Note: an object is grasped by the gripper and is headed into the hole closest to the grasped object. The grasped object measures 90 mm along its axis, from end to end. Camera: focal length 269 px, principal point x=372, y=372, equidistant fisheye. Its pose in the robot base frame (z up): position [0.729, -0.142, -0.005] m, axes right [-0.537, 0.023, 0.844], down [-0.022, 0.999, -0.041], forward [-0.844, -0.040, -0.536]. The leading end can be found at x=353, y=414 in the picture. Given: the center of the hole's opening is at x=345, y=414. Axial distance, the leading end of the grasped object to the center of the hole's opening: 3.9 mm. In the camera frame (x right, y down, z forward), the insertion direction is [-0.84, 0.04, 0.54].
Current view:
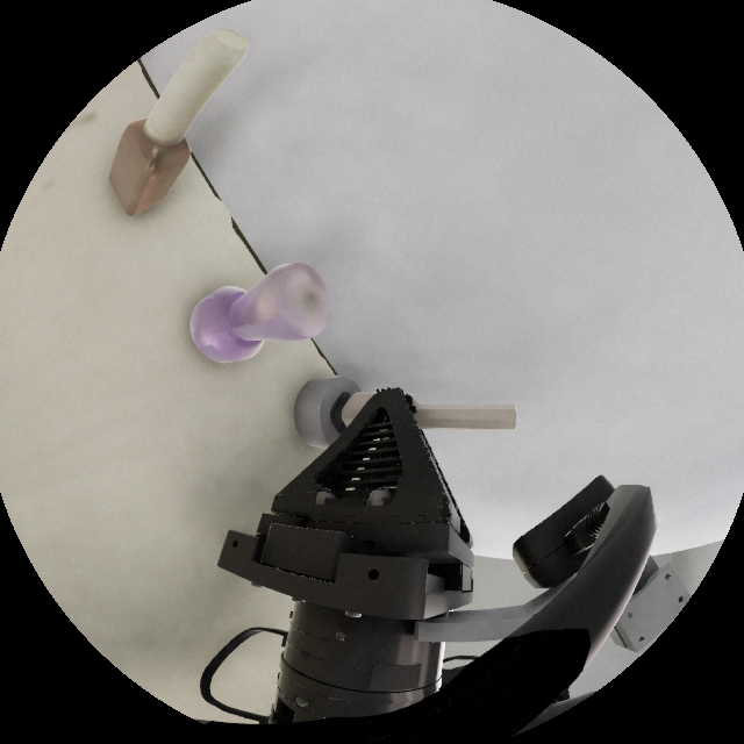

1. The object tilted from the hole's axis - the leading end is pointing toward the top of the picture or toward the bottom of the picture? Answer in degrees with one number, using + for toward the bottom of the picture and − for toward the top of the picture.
0
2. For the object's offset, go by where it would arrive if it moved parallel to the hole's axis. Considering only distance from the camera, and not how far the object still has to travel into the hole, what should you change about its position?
Move it closer to the camera
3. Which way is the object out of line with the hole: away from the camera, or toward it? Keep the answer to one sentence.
It is out of line away from the camera.
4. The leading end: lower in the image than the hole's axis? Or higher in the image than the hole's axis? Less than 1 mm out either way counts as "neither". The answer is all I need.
neither
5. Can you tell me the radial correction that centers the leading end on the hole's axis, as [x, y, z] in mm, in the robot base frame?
[2.9, 0.0, 0.0]
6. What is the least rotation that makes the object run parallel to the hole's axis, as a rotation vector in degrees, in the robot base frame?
[0, -1, 0]
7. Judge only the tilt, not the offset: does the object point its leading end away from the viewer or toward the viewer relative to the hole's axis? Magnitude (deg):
1° away
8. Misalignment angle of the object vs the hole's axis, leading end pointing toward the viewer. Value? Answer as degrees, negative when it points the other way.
-1
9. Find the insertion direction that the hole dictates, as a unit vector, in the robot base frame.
[0.00, 0.00, -1.00]
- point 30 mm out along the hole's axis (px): x=389, y=416
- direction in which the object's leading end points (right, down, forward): [-0.84, 0.05, 0.55]
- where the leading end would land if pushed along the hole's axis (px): x=348, y=413
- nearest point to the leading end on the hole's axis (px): x=350, y=414
